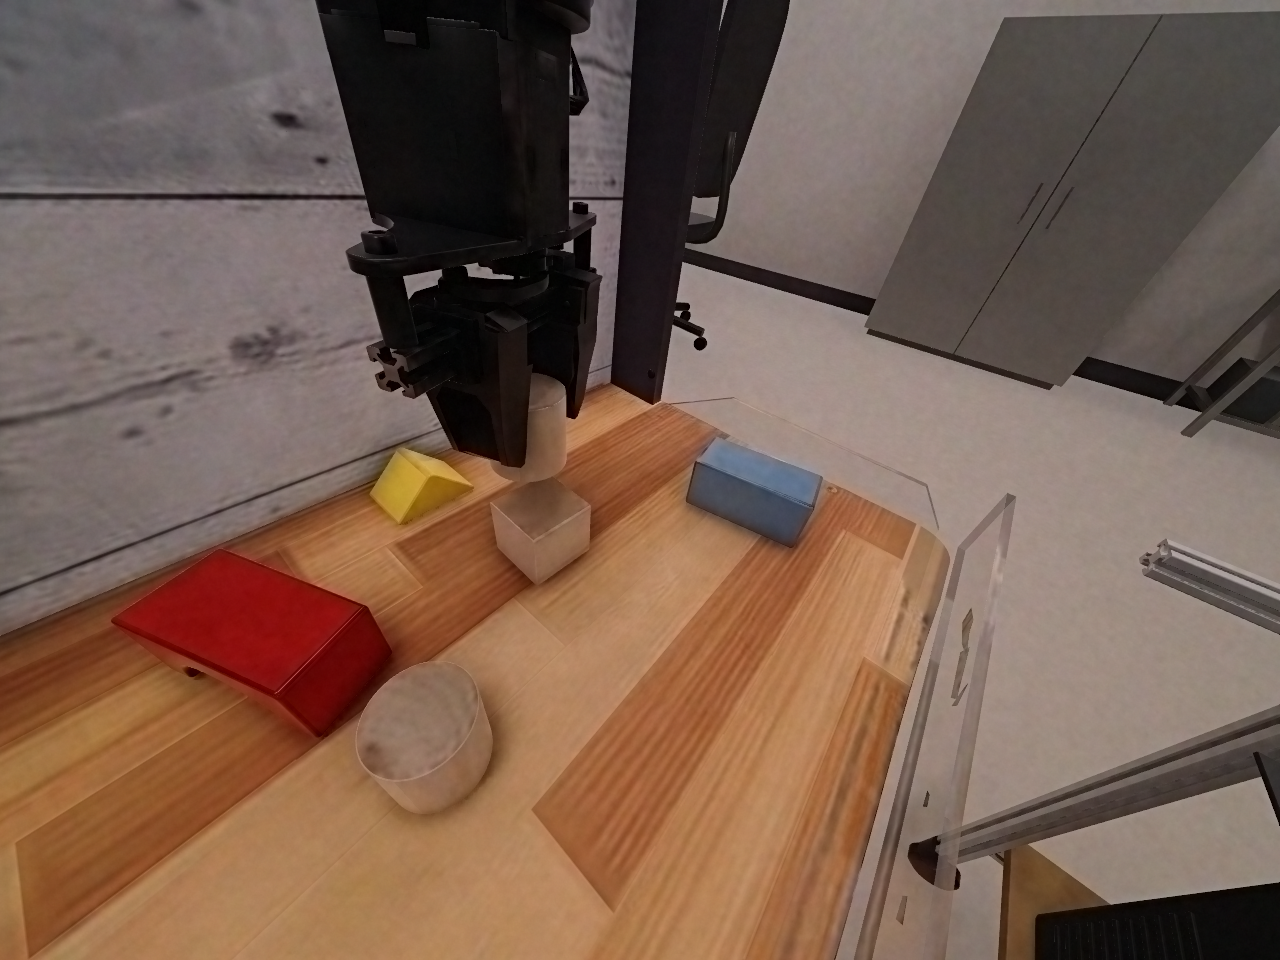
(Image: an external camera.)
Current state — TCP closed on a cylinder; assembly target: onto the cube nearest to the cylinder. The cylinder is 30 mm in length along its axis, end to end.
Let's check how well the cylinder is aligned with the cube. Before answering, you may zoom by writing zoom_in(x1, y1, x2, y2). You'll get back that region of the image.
zoom_in(450, 380, 670, 600)
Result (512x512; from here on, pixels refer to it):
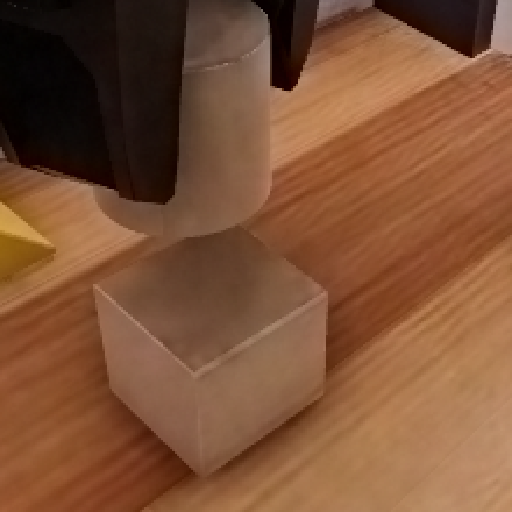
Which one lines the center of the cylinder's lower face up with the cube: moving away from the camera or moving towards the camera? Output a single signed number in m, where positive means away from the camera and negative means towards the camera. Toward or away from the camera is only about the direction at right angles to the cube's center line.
-0.0047
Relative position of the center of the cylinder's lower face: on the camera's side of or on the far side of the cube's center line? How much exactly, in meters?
Far side, 0.0047 m
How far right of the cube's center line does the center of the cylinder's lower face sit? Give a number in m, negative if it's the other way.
-0.0035
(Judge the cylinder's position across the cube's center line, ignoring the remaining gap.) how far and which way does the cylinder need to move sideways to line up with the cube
3.5 mm right
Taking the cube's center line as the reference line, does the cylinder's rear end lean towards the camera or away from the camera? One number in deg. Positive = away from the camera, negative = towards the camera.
+1
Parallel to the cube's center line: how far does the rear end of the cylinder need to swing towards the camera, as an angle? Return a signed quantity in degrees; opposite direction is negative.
+1
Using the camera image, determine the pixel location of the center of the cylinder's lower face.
(184,184)
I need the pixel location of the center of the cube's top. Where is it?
(211,285)
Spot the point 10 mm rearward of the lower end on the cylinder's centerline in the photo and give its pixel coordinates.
(180,134)
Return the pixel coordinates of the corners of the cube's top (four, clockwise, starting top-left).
(89,281), (227,212), (330,290), (193,374)
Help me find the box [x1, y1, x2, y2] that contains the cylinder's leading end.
[93, 136, 270, 238]
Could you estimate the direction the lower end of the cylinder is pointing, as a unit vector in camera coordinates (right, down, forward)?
[-0.11, 0.77, 0.63]
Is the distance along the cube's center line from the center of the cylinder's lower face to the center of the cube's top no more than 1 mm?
No
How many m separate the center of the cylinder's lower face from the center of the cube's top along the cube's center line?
0.0195 m
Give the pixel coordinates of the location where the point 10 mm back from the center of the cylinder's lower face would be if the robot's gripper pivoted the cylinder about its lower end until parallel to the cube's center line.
(180,134)
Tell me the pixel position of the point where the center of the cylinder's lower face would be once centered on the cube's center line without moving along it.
(206,199)
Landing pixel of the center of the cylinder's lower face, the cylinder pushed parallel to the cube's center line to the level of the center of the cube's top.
(190,270)
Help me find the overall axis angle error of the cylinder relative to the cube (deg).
1 degree
